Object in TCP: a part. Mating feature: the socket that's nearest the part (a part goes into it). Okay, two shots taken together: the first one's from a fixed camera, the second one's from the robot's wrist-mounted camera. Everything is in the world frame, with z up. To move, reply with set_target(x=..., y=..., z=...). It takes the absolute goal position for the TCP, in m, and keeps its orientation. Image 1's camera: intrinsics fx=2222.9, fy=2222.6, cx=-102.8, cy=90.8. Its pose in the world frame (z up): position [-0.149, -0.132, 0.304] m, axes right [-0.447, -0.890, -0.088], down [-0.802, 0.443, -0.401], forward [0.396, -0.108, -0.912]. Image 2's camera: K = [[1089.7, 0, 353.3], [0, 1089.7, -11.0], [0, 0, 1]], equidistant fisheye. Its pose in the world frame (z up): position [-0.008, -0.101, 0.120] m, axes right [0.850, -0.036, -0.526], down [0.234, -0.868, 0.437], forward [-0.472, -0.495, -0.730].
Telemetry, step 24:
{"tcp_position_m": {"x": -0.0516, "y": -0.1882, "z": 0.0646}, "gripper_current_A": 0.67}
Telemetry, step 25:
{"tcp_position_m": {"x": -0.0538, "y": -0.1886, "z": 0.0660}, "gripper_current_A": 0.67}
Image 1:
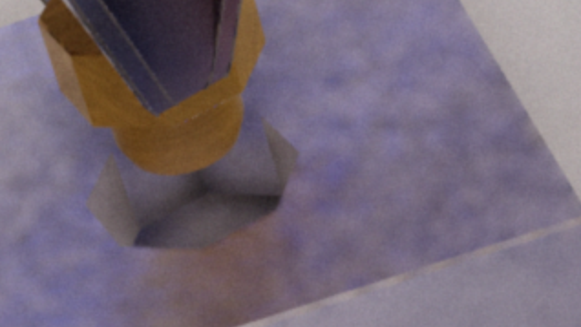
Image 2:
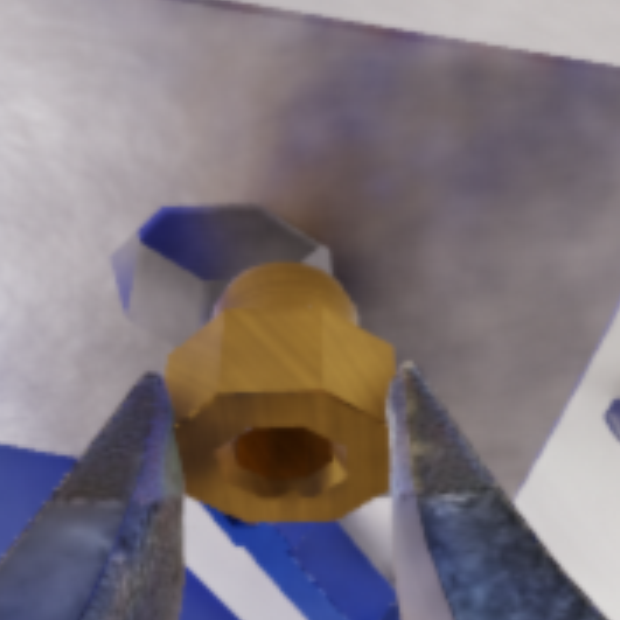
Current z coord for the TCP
0.0660
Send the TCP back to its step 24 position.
set_target(x=-0.0516, y=-0.1882, z=0.0646)
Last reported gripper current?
0.67 A
